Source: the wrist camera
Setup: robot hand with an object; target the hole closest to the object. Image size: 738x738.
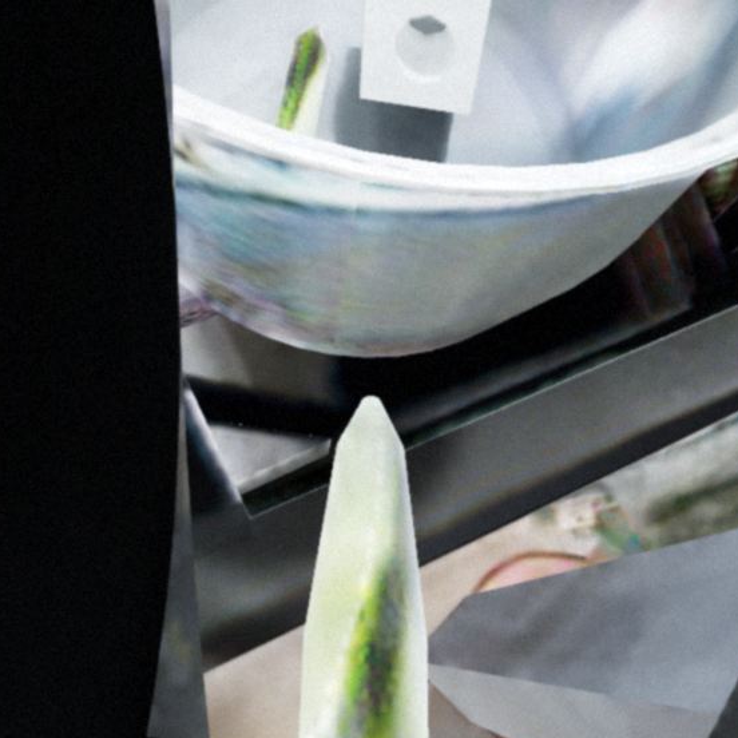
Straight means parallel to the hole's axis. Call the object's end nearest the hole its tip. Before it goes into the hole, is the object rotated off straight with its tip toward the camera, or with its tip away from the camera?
It's rotated with its tip away from the camera.

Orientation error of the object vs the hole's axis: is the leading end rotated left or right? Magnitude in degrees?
left, 3.5°

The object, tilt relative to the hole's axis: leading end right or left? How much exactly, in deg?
left, 3.5°

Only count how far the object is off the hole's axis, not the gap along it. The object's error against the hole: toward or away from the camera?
Away

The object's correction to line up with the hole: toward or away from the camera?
Toward

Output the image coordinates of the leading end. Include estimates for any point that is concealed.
(371, 402)

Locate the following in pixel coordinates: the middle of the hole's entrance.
(424, 50)

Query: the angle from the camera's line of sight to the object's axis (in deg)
46.5°

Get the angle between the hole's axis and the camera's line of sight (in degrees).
21.6°

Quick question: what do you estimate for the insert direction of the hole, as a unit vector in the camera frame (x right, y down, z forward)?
[0.05, -0.84, 0.54]

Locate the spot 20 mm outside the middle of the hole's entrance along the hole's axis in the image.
(421, 81)

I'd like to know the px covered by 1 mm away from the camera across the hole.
3.8

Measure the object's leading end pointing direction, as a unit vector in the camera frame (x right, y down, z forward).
[-0.01, -0.83, 0.55]

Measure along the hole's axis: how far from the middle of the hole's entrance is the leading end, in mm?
130 mm

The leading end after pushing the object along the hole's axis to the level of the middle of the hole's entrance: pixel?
(407, 103)
